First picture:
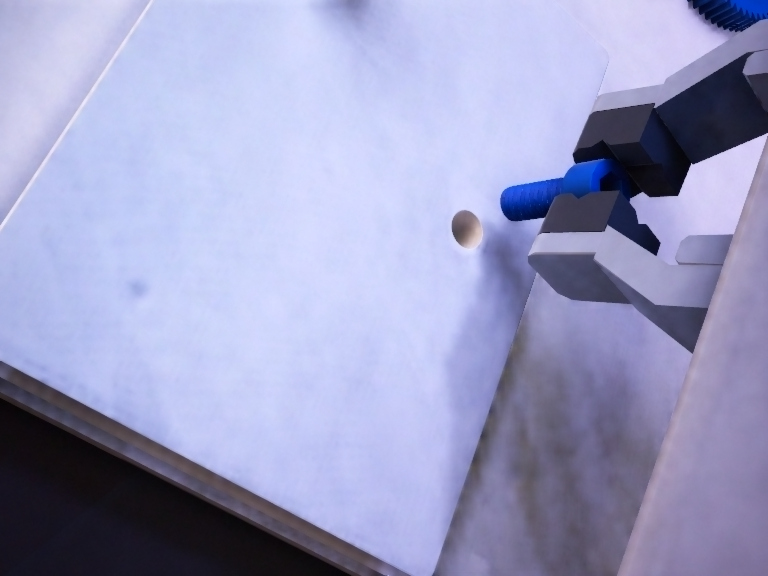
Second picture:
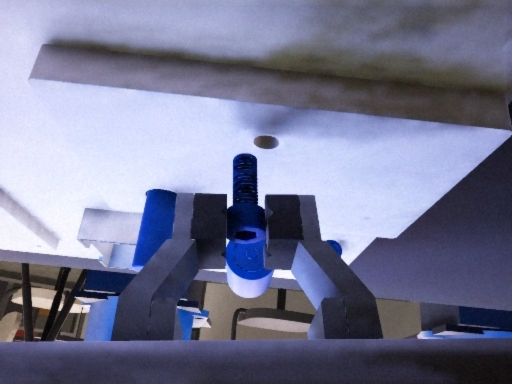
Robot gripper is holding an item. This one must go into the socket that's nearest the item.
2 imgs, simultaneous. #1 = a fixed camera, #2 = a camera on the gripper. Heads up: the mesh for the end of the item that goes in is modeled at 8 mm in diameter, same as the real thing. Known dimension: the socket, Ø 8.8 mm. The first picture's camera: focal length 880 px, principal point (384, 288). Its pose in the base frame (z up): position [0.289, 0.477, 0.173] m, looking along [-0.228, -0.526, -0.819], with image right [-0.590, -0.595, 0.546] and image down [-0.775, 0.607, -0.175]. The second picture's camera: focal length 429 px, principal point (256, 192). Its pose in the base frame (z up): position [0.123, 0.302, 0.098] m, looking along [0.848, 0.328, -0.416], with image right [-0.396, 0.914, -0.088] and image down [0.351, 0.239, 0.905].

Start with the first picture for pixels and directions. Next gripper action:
Tilt the item's rear end 9° up in the image, pivoting on its leading end. Shift the item 1.8 mm down in the image and 7.2 mm towards the camera. Then guide it straight in.
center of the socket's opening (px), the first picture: (467, 229)
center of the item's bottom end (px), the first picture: (512, 203)
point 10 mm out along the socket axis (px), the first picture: (495, 219)
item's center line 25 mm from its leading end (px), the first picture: (600, 191)
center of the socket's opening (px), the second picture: (266, 142)
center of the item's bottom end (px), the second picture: (244, 159)
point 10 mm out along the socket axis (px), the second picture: (264, 167)
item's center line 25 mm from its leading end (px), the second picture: (245, 226)
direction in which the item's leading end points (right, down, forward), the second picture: [-0.02, -0.86, 0.52]
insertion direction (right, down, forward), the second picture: [0.09, -0.91, 0.42]
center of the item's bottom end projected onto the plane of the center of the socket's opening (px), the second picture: (247, 135)
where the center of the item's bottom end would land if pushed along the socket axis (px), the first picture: (486, 213)
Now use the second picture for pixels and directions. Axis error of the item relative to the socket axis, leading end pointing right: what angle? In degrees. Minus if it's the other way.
-6
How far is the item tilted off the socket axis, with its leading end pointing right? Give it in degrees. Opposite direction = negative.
-6
